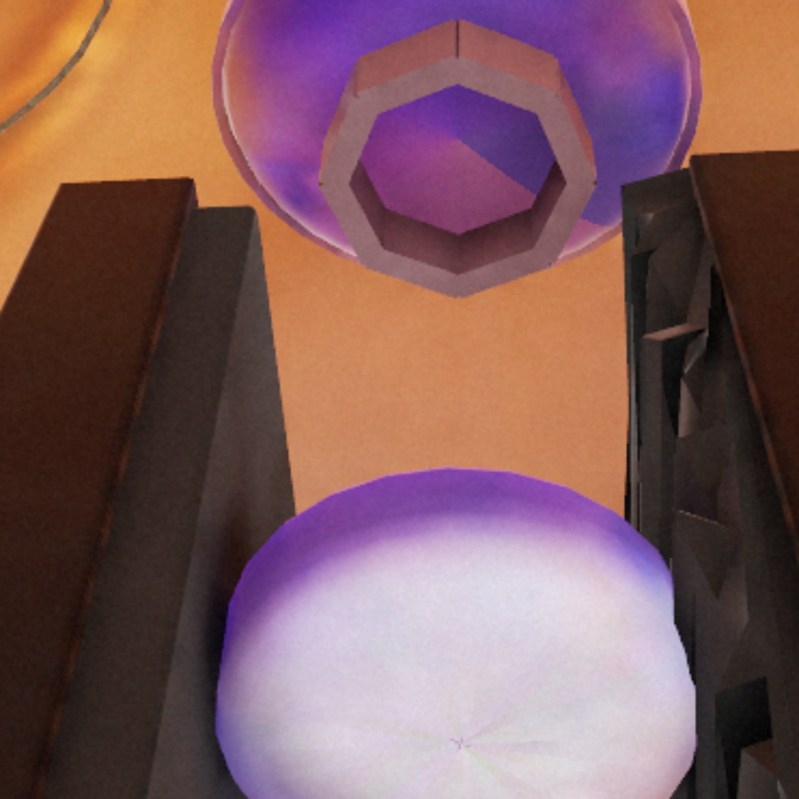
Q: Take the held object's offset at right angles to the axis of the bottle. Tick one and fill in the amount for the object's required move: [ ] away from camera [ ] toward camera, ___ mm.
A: Toward camera, 5 mm
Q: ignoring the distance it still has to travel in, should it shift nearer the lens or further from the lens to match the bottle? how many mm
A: nearer the lens, 5 mm
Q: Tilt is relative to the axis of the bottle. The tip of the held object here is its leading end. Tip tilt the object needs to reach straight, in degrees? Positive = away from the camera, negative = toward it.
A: -6.0°
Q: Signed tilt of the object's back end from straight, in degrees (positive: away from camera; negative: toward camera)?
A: -6.0°
